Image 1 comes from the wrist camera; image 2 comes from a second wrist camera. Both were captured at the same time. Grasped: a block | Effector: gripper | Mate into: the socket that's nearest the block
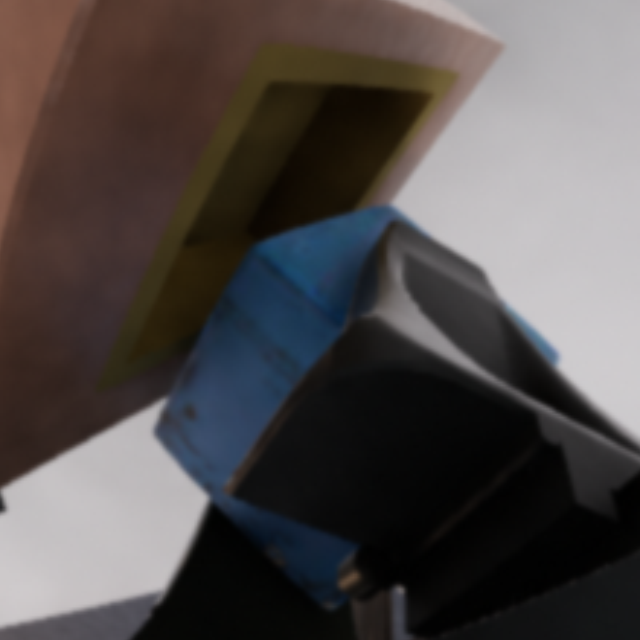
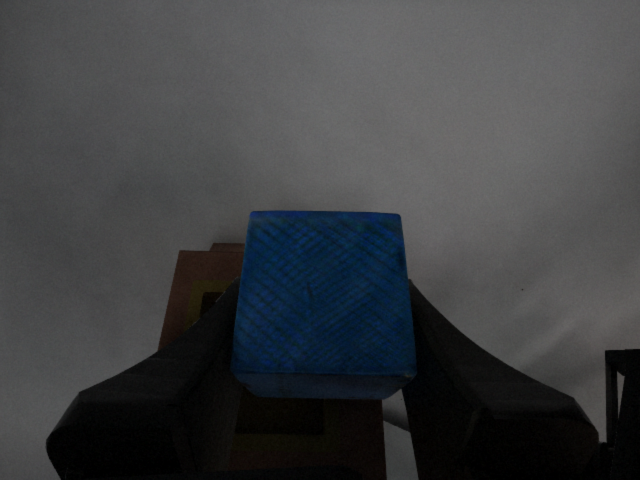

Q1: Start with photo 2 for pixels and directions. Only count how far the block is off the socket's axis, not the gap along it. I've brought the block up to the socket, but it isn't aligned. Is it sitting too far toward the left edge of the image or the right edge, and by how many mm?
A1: The right edge, 25 mm
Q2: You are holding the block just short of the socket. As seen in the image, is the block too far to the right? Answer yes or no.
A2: Yes
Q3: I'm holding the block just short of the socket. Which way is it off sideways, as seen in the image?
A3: Right.
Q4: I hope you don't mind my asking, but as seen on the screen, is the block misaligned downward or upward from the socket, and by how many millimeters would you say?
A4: Upward, 10 mm
